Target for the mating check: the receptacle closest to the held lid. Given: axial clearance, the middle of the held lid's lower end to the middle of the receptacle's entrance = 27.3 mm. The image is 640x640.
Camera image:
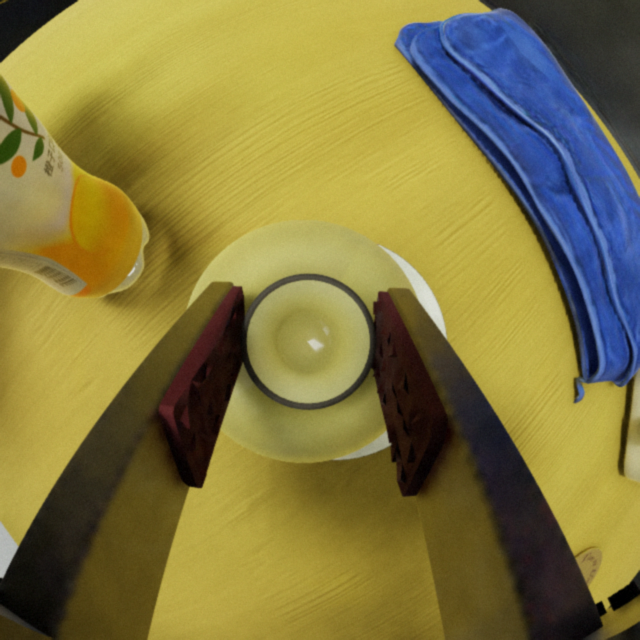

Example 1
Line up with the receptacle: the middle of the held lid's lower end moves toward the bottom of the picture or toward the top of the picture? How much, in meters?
Down, 0.0028 m
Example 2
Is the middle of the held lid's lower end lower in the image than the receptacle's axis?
No
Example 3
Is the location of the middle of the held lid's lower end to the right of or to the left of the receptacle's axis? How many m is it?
Left, 0.0148 m
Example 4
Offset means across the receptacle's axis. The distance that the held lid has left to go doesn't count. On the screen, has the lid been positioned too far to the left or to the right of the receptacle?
It has been positioned too far to the left.
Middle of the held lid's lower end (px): x=304, y=341
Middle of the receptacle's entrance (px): x=341, y=348
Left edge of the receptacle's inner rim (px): x=228, y=347
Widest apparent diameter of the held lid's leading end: 240 px
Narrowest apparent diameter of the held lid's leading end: 238 px
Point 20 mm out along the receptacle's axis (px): x=350, y=349
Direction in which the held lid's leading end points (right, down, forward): [-0.07, 0.06, 1.00]
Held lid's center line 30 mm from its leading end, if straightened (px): x=308, y=341
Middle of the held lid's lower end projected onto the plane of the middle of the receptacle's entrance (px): x=303, y=341
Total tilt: 0°
